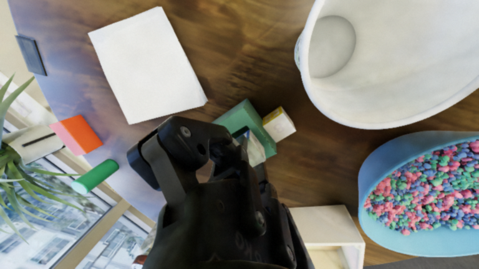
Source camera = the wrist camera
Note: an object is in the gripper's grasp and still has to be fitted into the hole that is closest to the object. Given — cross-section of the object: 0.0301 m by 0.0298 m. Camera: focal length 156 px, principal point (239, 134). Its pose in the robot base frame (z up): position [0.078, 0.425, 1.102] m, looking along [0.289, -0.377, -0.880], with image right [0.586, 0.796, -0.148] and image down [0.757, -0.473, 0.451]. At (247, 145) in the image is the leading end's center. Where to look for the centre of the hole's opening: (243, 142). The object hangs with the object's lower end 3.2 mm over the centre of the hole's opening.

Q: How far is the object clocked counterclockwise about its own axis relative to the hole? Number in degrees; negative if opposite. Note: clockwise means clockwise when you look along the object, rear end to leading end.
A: 2
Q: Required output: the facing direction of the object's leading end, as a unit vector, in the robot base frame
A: [0.06, -0.12, -0.99]
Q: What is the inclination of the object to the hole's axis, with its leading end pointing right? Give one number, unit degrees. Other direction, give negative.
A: -2
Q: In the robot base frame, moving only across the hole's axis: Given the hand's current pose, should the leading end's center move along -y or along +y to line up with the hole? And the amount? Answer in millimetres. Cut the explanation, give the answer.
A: 4 mm -y
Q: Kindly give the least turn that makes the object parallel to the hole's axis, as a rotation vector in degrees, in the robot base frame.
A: [7, 4, 0]
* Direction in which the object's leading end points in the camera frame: [0.09, -0.34, 0.94]
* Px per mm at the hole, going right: 0.8
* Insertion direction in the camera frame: [0.15, -0.45, 0.88]
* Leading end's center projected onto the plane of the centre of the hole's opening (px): (247, 143)
